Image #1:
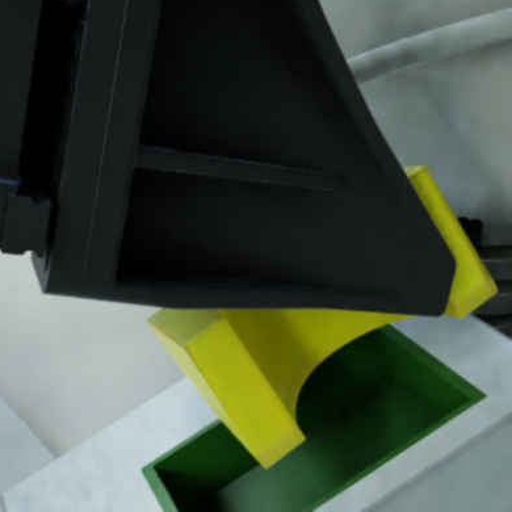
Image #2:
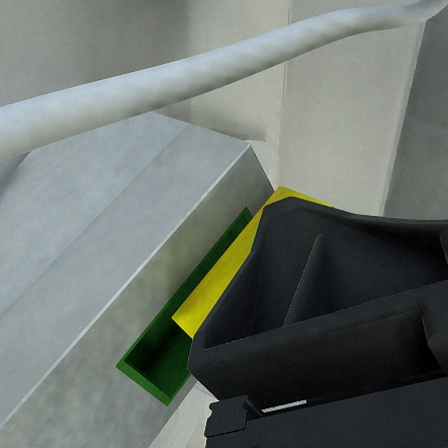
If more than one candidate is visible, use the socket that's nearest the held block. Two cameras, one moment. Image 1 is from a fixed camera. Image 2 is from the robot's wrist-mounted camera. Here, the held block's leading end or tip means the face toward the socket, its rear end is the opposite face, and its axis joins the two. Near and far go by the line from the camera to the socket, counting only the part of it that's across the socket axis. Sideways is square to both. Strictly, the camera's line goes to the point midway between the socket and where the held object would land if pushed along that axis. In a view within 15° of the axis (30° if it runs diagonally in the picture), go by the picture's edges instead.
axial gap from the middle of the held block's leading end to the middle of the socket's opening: 8.9 mm
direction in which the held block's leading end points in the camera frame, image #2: [-0.56, -0.11, 0.82]
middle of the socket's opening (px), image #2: (207, 305)
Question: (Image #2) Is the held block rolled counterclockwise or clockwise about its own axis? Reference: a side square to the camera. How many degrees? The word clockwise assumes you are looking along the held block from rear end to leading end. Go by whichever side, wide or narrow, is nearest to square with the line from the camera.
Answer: 14° clockwise
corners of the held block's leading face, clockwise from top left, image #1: (213, 415), (411, 266), (499, 292), (267, 471)
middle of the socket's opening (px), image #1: (299, 435)
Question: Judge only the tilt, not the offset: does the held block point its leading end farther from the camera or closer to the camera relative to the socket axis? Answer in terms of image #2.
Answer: farther
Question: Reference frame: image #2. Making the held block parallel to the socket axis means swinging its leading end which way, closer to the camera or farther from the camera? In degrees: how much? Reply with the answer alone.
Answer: 15° closer
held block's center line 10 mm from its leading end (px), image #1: (324, 324)
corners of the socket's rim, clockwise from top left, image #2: (243, 213), (272, 262), (170, 398), (122, 360)
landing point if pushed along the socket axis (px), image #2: (233, 263)
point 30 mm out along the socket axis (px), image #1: (254, 341)
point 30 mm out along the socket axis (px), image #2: (265, 344)
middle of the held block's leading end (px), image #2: (250, 272)
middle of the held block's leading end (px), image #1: (345, 358)
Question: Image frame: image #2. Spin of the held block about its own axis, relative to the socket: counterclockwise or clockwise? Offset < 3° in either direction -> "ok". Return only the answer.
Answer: ok
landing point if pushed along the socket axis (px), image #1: (356, 385)
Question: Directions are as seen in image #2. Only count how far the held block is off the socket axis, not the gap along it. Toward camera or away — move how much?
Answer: 1.0 mm toward the camera.
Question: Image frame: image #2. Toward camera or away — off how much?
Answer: 1.0 mm away from the camera.
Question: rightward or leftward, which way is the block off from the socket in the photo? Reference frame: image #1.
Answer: rightward
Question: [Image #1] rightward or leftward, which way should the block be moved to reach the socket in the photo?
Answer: leftward
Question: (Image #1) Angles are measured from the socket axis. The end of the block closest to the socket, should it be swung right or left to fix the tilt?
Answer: It should be swung left.
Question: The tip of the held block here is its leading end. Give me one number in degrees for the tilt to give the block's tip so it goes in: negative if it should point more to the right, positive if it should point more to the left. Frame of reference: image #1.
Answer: +8°
